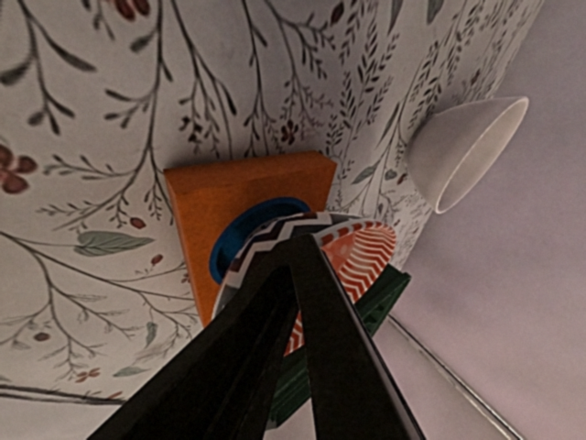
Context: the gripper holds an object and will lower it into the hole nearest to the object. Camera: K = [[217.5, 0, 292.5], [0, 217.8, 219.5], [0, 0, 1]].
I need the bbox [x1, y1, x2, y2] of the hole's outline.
[216, 203, 308, 284]
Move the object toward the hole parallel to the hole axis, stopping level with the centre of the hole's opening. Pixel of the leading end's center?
(270, 240)
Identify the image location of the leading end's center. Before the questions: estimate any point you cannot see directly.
(272, 243)
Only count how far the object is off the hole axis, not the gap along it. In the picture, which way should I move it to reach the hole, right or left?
left
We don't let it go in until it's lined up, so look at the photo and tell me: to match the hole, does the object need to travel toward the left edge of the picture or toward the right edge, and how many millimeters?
Toward the left edge, 4.2 mm
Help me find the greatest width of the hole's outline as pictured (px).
106
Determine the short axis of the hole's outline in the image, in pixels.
61
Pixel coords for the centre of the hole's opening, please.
(267, 247)
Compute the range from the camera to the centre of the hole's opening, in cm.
16.0 cm
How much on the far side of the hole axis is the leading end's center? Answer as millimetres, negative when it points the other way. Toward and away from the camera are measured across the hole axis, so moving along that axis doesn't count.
-3.8
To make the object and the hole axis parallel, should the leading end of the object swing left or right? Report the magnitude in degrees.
3.3° left
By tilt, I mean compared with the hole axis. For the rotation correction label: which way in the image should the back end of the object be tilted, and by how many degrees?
Right, 3.3°
